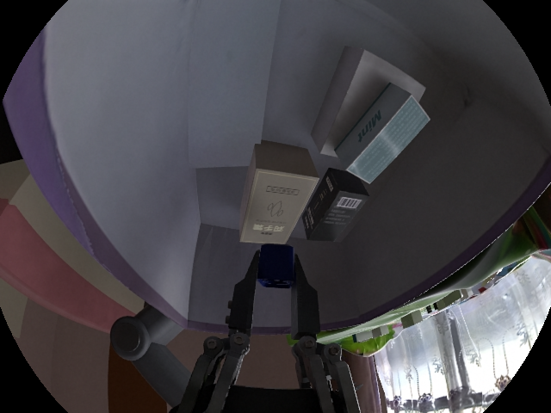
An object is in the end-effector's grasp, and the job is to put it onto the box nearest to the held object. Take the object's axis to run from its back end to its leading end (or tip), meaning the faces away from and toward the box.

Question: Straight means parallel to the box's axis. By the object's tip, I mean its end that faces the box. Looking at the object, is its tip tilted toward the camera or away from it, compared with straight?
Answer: toward
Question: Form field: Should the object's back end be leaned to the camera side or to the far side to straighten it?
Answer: The back end should be leaned 12° to the camera side.
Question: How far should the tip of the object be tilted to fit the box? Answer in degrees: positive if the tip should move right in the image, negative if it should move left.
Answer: -11°
